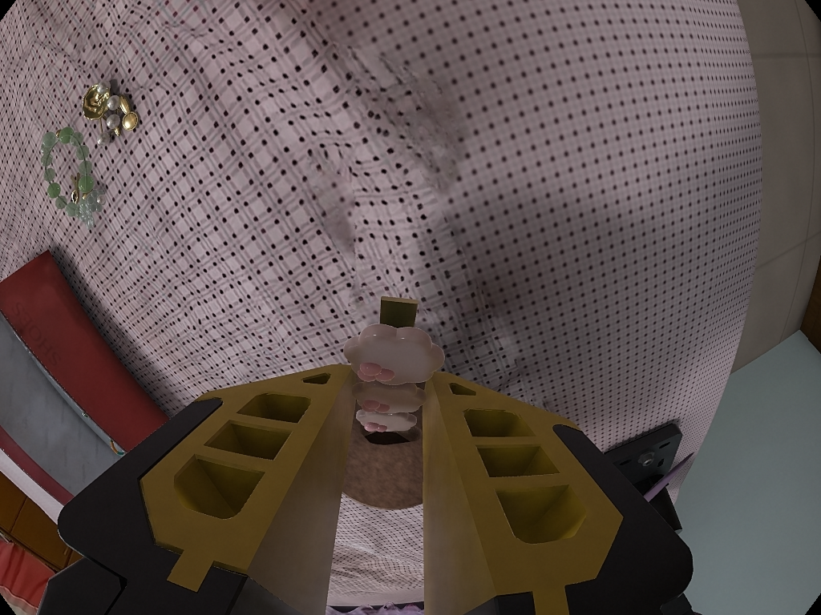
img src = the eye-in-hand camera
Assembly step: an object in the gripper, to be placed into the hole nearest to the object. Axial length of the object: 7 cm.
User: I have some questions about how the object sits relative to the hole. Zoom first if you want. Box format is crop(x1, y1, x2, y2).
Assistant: crop(300, 330, 460, 490)
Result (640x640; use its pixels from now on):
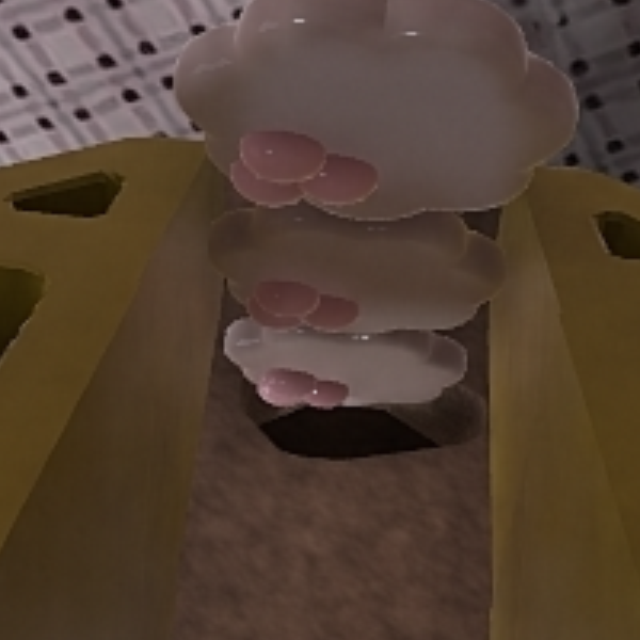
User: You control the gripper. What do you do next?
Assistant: Swing the object's tail end 5° down in the image, pivoting on its leading end. Move the object 2.2 mm right. Then slide it straight in.
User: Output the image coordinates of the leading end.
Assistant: (341, 393)
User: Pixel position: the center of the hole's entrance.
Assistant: (364, 404)
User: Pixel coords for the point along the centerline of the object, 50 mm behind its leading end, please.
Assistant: (371, 158)
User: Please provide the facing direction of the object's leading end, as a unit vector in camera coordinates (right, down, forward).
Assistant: [-0.10, 0.57, 0.82]
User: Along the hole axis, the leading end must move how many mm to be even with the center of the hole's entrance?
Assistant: Hard to tell from nearly end-on: probably 0 to 6 mm. A look from the side would help.
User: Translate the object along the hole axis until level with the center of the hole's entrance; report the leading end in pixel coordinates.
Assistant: (339, 398)
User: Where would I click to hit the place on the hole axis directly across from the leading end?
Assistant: (366, 398)
